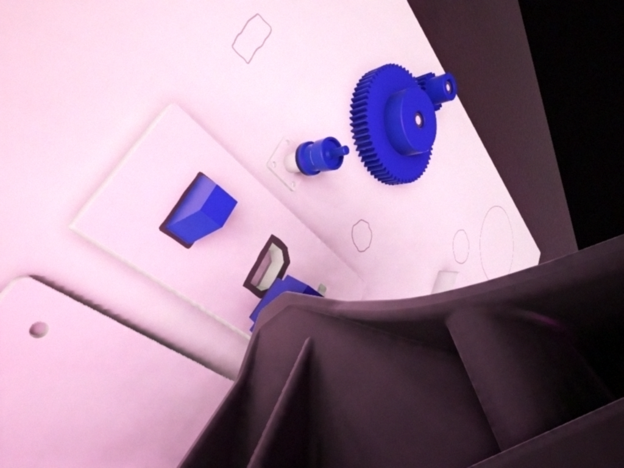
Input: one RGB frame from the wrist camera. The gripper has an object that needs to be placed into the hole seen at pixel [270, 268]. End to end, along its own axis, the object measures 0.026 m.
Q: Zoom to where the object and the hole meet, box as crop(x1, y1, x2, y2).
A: crop(140, 170, 350, 380)
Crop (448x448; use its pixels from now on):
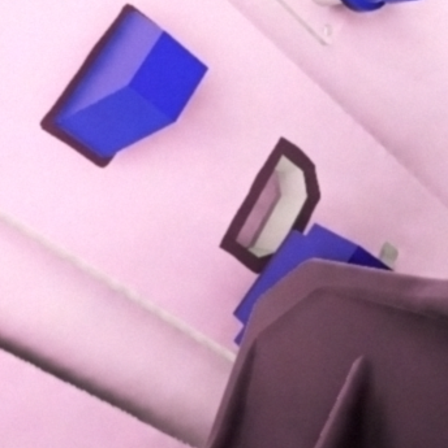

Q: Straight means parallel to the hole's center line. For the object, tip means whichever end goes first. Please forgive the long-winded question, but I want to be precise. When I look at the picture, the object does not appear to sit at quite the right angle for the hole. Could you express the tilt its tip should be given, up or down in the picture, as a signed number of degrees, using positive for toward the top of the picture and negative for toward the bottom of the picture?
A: -10°

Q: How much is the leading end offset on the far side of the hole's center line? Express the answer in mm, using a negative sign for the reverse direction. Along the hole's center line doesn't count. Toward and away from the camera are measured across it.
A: -5.2

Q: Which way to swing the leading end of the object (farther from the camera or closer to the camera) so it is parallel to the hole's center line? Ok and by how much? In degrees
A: 15° closer

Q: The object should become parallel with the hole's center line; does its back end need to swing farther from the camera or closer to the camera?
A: Farther
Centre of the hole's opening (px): (278, 210)
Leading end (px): (280, 282)
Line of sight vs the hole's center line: 36°
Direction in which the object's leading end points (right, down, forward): [-0.43, -0.10, 0.90]
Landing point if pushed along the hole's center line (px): (243, 275)
